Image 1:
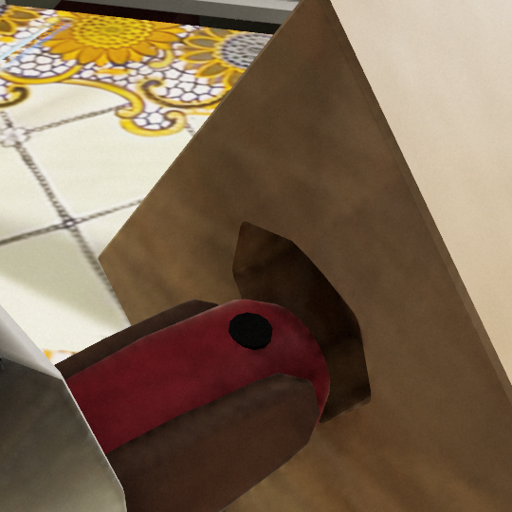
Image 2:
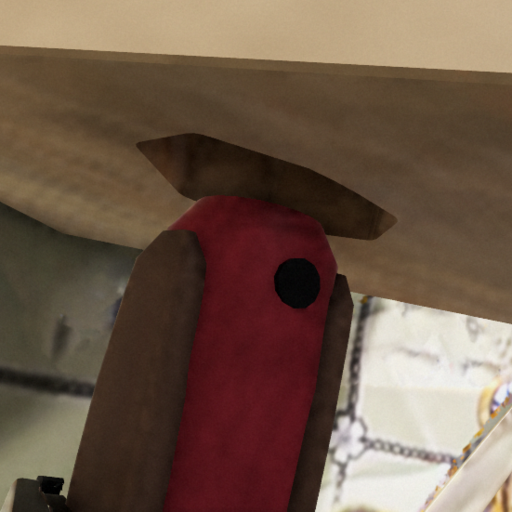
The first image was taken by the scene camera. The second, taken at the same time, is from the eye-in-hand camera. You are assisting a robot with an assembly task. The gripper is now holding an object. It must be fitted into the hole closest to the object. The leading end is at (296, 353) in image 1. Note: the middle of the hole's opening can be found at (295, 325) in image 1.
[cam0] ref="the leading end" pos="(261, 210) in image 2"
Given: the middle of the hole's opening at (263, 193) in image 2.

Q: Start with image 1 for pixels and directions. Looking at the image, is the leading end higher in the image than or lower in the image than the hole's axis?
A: lower
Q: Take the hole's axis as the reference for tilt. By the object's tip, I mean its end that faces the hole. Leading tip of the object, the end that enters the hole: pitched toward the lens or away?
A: Away
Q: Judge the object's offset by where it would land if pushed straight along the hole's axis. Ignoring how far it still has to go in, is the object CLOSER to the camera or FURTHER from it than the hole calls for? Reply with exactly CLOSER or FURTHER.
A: FURTHER
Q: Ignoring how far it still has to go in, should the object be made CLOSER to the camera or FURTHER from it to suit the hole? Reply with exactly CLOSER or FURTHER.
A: CLOSER
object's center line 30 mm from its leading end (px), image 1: (133, 447)
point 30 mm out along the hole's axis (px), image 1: (124, 412)
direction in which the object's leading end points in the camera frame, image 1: [0.74, -0.43, 0.51]
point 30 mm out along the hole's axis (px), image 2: (193, 425)
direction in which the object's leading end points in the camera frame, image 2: [0.20, -0.92, 0.33]
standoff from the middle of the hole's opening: 1.2 mm
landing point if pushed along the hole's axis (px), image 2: (263, 202)
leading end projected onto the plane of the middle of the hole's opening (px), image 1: (302, 350)
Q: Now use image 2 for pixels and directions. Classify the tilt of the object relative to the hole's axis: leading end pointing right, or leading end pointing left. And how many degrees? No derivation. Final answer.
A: left, 3.9°
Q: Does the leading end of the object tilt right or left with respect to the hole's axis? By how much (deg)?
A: left, 3.9°
